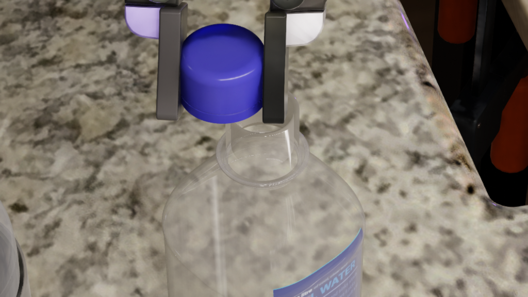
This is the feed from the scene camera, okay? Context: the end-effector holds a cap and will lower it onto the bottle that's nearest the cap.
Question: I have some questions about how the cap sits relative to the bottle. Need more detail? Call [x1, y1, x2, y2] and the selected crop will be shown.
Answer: [110, 0, 360, 250]
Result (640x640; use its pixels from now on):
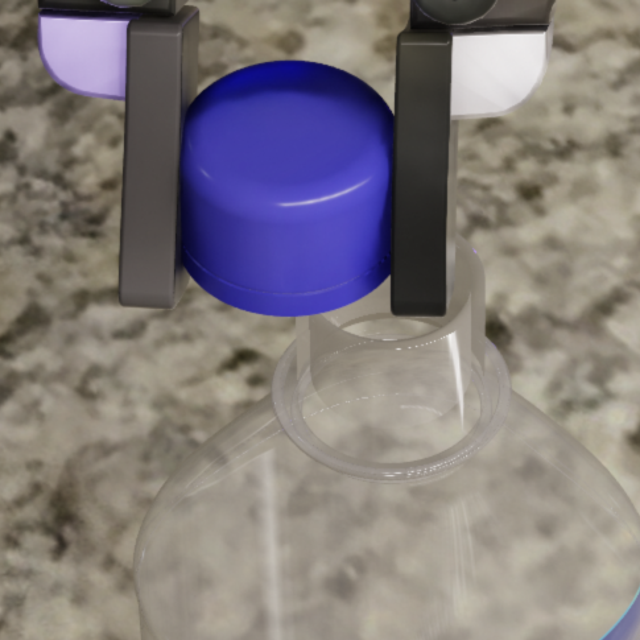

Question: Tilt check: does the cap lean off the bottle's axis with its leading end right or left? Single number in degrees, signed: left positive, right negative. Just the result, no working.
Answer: 0

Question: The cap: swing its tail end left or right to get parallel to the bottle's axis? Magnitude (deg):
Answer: 0 degrees

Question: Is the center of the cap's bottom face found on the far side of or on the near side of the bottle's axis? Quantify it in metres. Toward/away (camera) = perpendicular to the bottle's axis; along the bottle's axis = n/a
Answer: 0.001 m to the near side

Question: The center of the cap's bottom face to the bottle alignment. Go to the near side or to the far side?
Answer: far side

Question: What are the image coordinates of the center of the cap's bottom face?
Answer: (291, 236)

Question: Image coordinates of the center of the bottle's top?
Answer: (389, 280)

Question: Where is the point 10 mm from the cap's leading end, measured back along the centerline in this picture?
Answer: (289, 181)

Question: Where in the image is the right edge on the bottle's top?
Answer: (486, 278)

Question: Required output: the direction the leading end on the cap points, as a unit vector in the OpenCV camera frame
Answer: [0.01, 0.69, 0.73]

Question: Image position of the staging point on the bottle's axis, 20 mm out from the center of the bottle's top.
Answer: (388, 172)

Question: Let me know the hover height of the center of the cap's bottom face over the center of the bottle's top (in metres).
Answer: 0.010

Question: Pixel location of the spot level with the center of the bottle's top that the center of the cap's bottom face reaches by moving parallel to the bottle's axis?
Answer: (293, 288)
